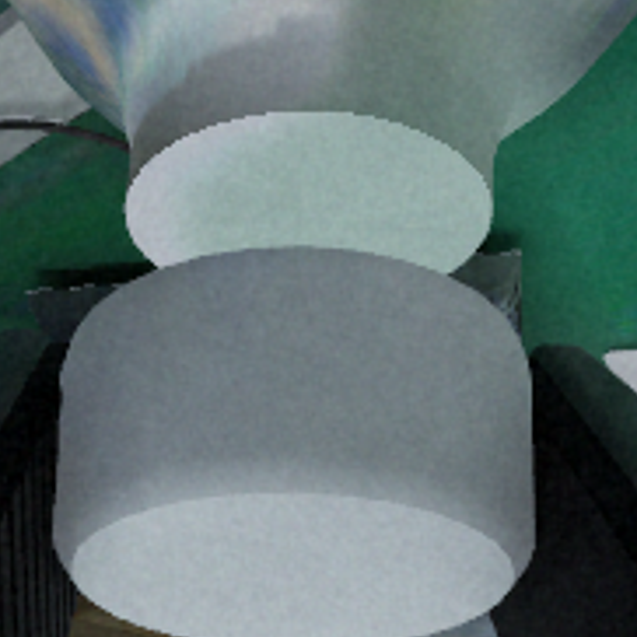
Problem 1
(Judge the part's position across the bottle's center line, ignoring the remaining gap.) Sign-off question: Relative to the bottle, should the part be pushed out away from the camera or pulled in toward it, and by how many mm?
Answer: Out away from the camera, 2 mm
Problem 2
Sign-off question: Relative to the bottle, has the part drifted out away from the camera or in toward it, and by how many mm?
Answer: In toward the camera, 2 mm
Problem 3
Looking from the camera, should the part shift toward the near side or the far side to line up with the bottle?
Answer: Far side
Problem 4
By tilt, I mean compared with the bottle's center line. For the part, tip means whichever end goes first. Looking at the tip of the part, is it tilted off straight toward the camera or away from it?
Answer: Away
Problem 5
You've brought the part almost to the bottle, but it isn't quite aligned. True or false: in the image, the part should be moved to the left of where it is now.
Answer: False
